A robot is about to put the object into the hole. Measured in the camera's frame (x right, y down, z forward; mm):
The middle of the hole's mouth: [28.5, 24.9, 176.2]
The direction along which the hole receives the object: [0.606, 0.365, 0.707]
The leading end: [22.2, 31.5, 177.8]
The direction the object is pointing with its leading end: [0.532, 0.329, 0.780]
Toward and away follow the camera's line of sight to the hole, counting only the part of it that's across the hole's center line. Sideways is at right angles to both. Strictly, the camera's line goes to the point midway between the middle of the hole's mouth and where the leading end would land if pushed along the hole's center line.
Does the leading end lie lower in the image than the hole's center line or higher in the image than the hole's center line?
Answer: Lower
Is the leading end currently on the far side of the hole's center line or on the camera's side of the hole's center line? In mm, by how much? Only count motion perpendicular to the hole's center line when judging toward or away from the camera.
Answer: Far side, 3.5 mm
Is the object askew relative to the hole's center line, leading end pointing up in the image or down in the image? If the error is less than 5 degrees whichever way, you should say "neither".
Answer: neither
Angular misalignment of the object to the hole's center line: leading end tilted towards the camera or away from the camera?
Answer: Away
